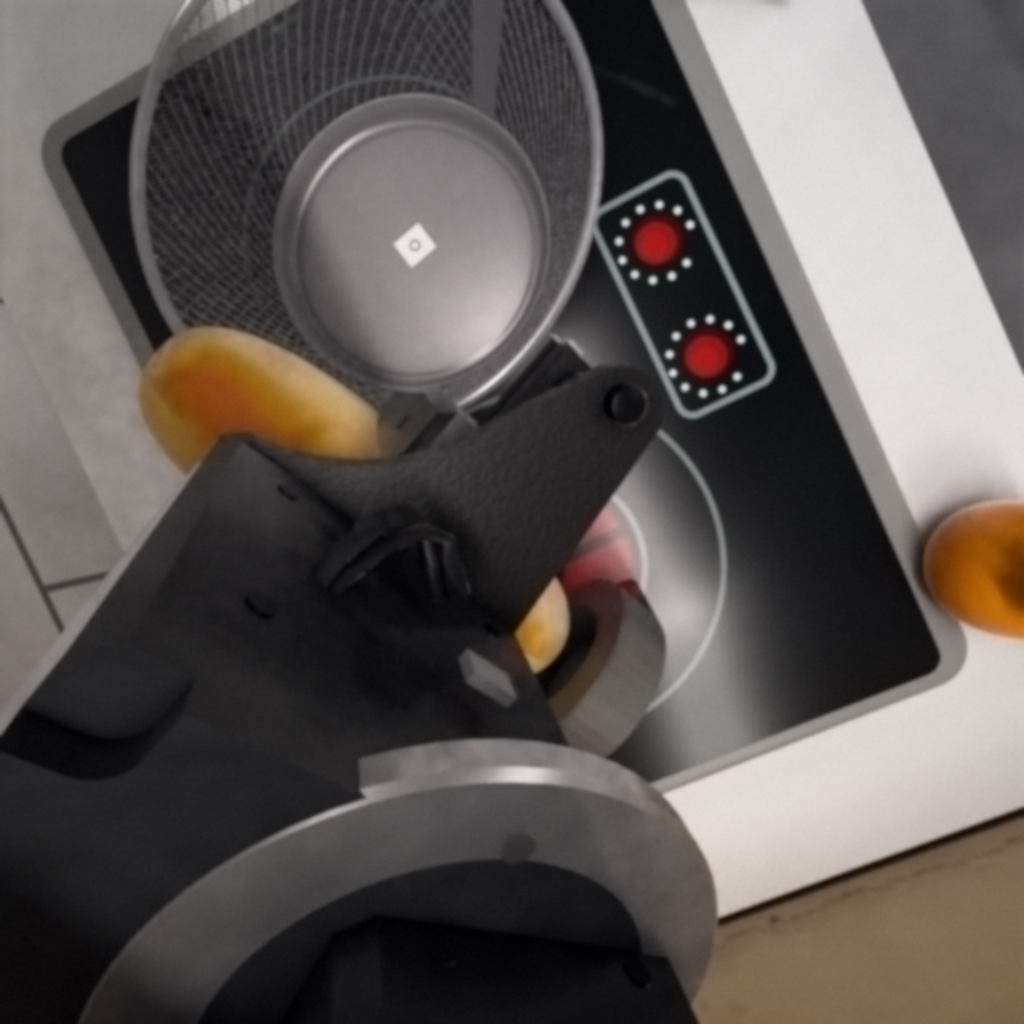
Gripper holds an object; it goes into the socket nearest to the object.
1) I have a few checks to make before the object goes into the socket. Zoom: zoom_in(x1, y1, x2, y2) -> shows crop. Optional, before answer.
zoom_in(140, 380, 670, 910)
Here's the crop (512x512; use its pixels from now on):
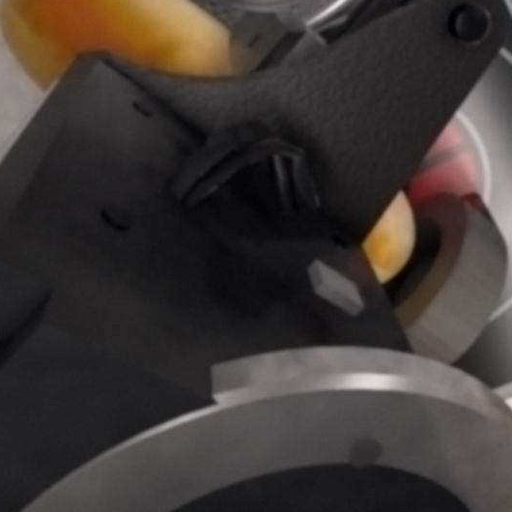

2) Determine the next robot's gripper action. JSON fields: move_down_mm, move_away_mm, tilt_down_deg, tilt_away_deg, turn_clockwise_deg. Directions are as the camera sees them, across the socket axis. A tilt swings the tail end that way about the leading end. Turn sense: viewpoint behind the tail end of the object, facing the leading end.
{"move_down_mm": 0.4, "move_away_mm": 0.2, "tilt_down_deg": 0, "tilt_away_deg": 1, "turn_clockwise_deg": 0}

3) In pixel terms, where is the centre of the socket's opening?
[400, 264]

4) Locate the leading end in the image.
[397, 260]

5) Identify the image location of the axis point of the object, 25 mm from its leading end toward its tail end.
[323, 204]

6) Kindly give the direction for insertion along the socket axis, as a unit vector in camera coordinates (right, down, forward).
[0.74, 0.61, 0.27]

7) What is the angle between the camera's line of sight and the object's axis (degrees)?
63

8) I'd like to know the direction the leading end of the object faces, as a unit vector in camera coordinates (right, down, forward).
[0.74, 0.61, 0.28]

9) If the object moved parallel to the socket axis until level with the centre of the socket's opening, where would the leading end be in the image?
[401, 263]
